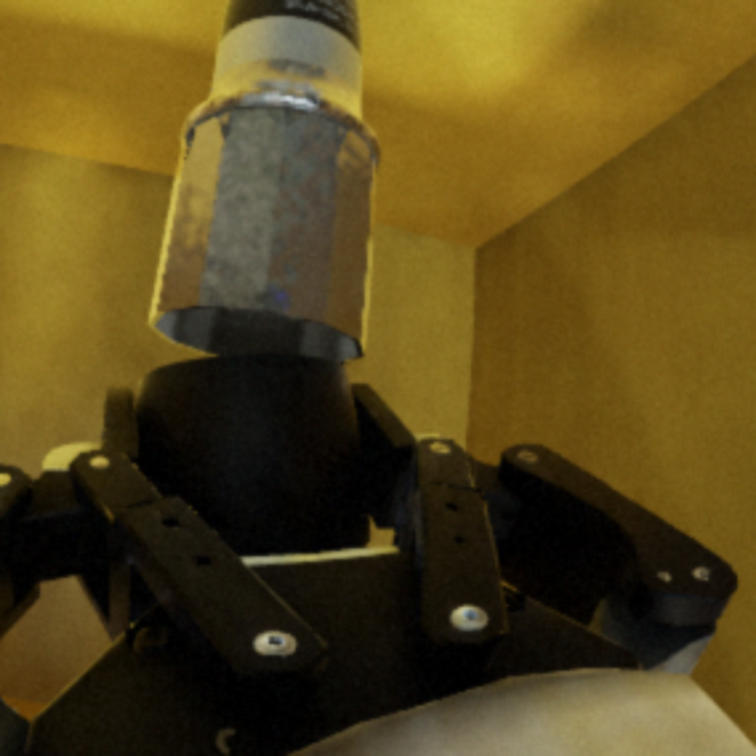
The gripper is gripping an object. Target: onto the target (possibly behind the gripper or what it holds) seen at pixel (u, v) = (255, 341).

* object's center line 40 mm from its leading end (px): [248, 539]
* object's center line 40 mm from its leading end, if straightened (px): [216, 537]
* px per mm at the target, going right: 4.4
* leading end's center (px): [243, 376]
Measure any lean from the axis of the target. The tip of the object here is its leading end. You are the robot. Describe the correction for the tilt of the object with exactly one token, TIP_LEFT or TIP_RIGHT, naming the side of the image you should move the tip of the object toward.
TIP_RIGHT
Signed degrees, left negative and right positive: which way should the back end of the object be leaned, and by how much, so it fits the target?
-11°
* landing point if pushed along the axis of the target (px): [246, 353]
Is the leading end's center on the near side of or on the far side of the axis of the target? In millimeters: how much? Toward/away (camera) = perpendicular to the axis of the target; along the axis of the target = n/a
Can't tell exactly from this view: probably between 5.0 mm to the far side and 16.0 mm to the far side. A closer look or another angle would help.
